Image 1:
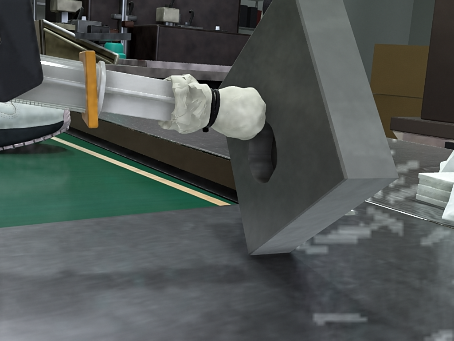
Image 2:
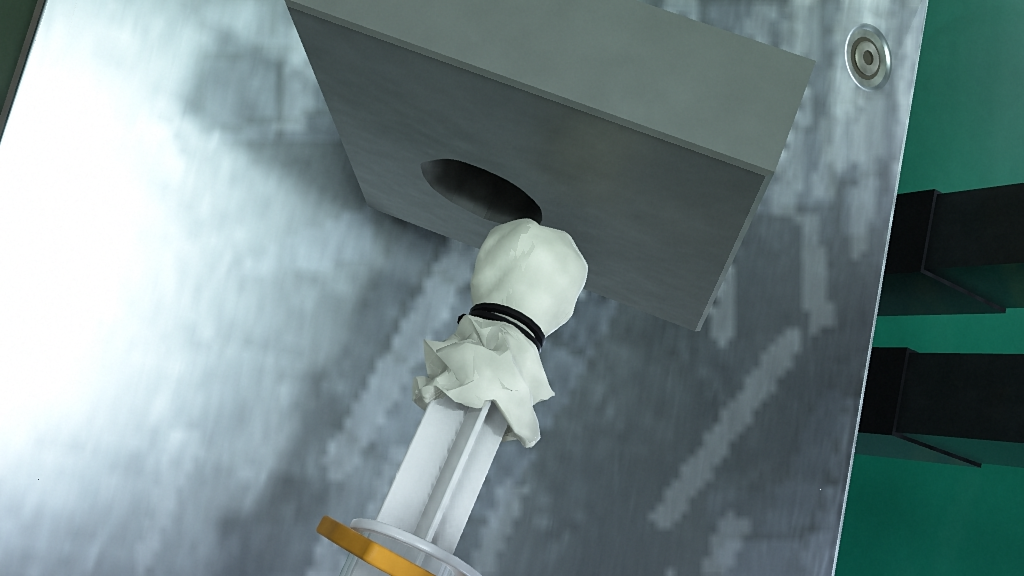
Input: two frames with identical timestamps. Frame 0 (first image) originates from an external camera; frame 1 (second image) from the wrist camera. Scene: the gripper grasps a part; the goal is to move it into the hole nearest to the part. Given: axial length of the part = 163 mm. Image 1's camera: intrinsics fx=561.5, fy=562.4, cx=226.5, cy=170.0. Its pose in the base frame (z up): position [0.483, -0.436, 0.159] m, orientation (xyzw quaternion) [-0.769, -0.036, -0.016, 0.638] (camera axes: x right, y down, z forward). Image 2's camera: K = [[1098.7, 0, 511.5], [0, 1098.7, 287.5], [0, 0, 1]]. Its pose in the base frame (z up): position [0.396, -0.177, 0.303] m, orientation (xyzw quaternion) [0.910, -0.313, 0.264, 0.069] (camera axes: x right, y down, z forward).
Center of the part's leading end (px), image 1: [262, 117]
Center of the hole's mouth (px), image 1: [261, 152]
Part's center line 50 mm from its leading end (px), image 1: [126, 95]
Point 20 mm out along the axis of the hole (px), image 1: [213, 152]
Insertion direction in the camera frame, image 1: [0.92, -0.01, 0.39]
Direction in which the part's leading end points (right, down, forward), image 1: [0.93, 0.11, 0.34]
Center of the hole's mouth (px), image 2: [482, 195]
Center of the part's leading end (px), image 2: [549, 236]
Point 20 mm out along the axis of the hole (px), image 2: [439, 289]
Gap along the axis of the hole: 5.4 mm
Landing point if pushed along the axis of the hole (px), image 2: [560, 210]
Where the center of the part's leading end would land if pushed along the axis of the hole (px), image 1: [275, 117]

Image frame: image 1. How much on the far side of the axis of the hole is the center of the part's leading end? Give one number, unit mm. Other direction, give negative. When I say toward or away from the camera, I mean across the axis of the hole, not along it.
-10.3

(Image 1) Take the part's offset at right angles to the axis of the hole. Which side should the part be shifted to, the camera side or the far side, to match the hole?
The far side, 10.3 mm.

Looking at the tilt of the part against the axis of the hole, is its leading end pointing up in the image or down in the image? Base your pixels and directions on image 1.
Down

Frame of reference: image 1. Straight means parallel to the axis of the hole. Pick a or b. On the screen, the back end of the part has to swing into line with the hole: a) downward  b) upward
a

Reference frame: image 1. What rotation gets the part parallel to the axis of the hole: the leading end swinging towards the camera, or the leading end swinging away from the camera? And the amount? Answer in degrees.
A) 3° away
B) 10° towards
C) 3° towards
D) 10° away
A

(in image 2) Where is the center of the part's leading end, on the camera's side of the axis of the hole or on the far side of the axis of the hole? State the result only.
Camera's side
